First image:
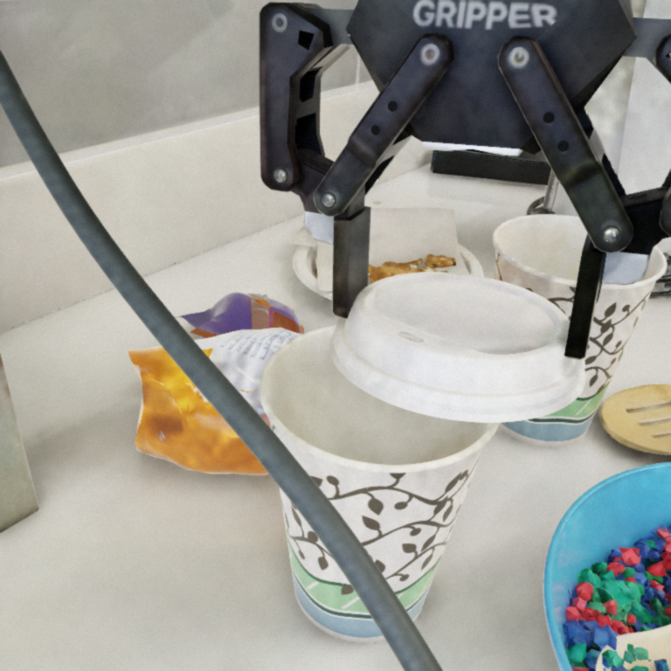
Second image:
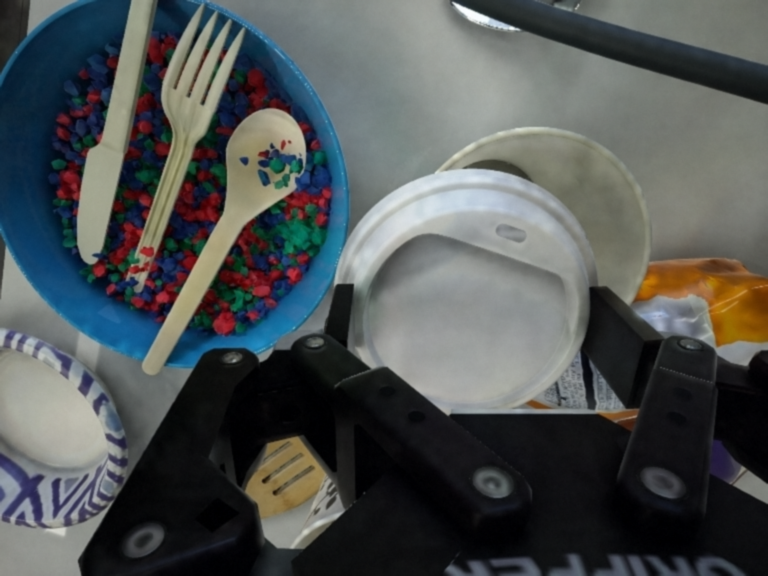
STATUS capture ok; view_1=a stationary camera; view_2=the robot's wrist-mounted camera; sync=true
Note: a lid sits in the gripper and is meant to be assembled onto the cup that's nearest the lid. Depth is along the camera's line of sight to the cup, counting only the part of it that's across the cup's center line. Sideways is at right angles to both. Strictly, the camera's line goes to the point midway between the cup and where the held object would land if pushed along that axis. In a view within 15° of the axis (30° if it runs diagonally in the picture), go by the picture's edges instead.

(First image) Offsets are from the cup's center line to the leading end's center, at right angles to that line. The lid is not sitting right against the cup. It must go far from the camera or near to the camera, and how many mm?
Near to the camera, by 9.5 mm.
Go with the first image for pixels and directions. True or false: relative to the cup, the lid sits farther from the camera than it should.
True
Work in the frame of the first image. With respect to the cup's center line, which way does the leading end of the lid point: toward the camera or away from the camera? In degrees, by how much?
6° toward
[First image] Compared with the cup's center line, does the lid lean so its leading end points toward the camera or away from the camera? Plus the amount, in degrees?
6° toward
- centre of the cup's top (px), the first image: x=380, y=384
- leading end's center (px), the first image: x=455, y=353
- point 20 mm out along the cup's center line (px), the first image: x=385, y=338
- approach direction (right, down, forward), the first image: [-0.05, 0.84, 0.54]
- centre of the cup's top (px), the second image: x=525, y=254
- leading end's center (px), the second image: x=463, y=300
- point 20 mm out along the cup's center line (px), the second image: x=538, y=268
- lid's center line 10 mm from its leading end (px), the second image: x=466, y=312
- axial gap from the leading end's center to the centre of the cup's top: 12.0 mm
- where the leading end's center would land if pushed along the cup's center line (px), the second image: x=460, y=290
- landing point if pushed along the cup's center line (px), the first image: x=450, y=379
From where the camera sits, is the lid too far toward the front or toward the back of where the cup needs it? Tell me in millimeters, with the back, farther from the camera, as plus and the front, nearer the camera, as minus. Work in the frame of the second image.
+1.1 mm
